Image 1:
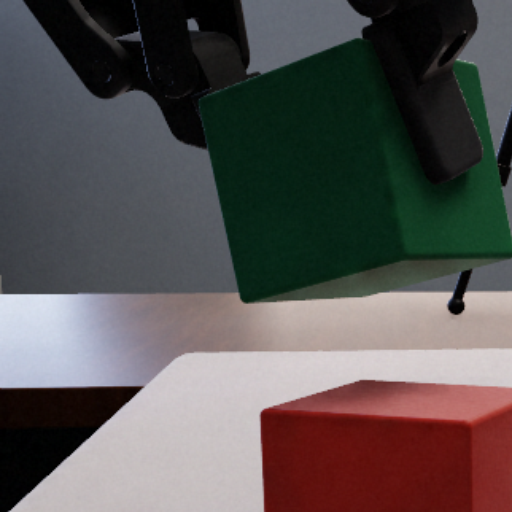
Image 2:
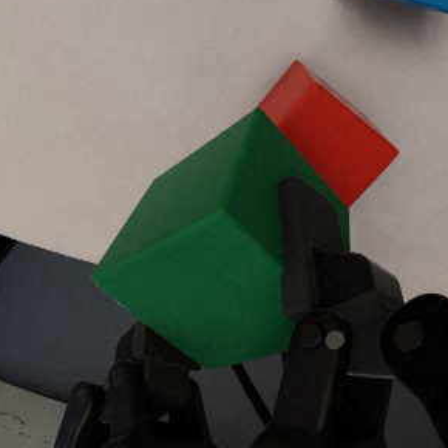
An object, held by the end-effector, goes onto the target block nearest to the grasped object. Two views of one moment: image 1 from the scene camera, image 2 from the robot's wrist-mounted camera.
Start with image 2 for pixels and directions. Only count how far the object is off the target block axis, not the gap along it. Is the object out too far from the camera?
No

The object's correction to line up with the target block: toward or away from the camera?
Away

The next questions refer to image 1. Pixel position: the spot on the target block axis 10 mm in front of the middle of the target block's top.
(408, 354)

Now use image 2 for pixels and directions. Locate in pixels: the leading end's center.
(249, 196)

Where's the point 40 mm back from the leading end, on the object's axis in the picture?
(221, 283)

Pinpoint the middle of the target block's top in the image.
(320, 166)

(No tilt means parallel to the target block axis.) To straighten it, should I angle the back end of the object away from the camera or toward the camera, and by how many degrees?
Toward the camera, 4 degrees

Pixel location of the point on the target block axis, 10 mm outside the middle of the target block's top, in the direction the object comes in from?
(325, 177)

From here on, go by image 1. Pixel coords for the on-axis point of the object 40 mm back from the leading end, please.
(348, 119)

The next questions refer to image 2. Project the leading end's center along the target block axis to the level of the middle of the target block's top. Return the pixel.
(246, 165)

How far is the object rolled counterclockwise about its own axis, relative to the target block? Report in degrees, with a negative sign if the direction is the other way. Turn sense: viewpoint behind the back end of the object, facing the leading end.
-11

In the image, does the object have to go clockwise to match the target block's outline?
No.

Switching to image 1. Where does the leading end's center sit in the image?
(382, 280)

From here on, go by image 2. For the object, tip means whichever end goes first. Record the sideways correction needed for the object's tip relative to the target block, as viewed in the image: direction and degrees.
Left, 14°

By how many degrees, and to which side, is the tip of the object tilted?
14° to the right

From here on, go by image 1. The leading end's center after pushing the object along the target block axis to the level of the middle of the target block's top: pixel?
(385, 380)

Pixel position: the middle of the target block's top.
(409, 397)

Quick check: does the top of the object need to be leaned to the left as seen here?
No.

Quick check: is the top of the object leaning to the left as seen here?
Yes.
